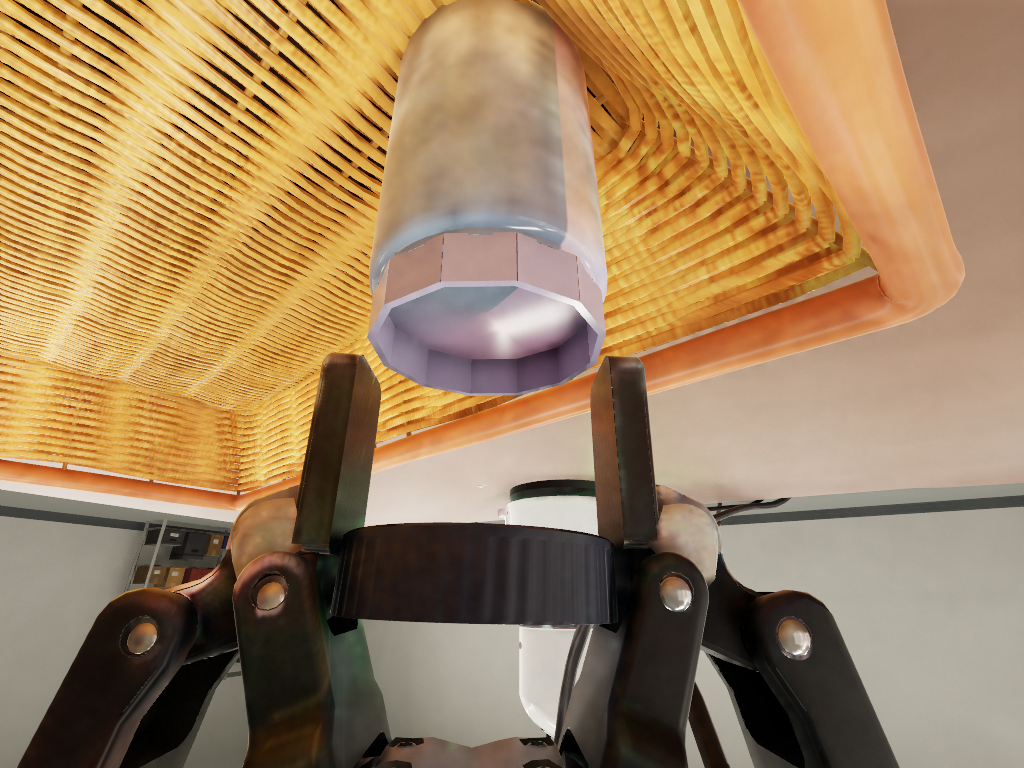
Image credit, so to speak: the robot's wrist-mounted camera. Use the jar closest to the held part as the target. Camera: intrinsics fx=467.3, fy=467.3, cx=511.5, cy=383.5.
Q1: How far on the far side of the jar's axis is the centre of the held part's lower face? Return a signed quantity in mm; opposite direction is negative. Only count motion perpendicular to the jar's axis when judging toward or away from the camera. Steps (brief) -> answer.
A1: Leading end at (480, 541), jar at (488, 351)
Gap along the axis ≈ 33.9 mm
Pushed straight on, it lands at (484, 386)
Its miss has a component of 34.7 px away from the camera
Scale that way ≈ 2.09 px/mm
Offset = 34.7 / 2.09 = 16.6 mm
Answer: 16.6

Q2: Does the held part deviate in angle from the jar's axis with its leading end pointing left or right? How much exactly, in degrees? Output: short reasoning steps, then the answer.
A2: Leading end at (480, 541)
10 mm back along its center line: (477, 596)
If it were straight, that would be at (478, 596)
The difference has a component of 1.2 px left
At about 5.28 px/mm, that's 1.2 / 5.28 = 0.2 mm
Its back end leans asin(0.2 / 10) = 1° that way, so its leading end points right
Answer: right, 1 deg

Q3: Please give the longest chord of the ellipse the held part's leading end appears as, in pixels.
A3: 270 px

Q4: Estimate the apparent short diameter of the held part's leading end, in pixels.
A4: 31 px

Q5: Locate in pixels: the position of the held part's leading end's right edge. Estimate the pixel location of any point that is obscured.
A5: (609, 545)

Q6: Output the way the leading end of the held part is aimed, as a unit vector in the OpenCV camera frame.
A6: [0.02, -0.91, 0.42]
